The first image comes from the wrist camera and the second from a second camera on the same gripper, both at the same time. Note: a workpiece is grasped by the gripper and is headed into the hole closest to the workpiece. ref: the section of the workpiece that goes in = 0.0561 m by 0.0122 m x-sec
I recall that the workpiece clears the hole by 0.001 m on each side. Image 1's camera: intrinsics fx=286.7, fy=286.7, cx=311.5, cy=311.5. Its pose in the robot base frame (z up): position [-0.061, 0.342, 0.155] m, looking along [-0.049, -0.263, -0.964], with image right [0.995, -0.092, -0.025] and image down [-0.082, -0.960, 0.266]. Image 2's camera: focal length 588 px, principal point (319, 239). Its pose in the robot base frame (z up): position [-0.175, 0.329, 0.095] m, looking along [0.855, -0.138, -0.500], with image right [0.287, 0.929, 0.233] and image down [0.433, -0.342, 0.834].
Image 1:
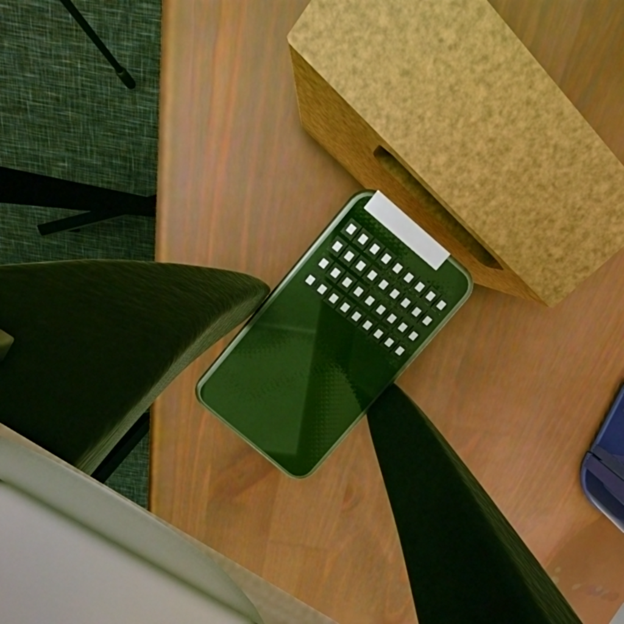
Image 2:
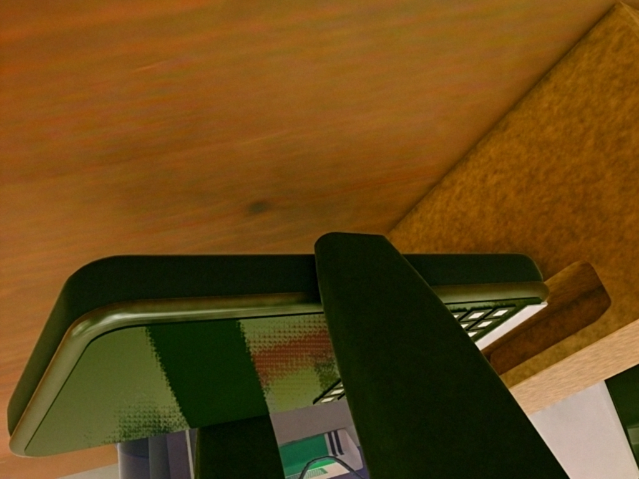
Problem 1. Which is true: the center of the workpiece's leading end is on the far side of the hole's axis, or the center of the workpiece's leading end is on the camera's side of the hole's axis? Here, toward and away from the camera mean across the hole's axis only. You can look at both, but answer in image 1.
Far side
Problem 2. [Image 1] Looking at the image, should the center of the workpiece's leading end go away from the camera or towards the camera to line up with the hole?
Towards
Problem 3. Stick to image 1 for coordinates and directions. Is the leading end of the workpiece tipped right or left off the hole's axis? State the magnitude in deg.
Left, 4 degrees
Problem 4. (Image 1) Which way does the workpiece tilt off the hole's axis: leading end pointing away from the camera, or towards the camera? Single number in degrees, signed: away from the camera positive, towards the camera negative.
3
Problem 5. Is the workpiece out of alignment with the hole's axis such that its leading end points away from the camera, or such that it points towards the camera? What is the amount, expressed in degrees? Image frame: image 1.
Away, 3 degrees
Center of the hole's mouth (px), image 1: (437, 211)
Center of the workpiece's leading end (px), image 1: (421, 231)
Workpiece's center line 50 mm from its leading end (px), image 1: (333, 338)
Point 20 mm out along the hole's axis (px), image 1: (395, 257)
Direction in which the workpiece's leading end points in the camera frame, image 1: [0.61, -0.78, -0.16]
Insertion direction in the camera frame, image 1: [0.65, -0.73, -0.22]
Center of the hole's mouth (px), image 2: (510, 337)
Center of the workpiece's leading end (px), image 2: (480, 325)
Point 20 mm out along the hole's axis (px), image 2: (453, 338)
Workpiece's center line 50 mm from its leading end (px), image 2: (311, 344)
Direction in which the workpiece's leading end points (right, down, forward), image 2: [0.86, -0.01, 0.51]
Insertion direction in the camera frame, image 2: [0.85, 0.07, 0.52]
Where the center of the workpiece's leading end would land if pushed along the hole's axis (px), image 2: (499, 324)
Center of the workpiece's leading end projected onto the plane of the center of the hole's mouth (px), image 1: (435, 215)
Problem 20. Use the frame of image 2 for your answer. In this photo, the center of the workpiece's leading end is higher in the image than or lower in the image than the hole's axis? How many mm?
Higher, 3 mm
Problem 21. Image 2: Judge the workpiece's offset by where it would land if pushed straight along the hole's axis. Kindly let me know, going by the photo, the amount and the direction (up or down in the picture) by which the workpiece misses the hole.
Up, 3 mm
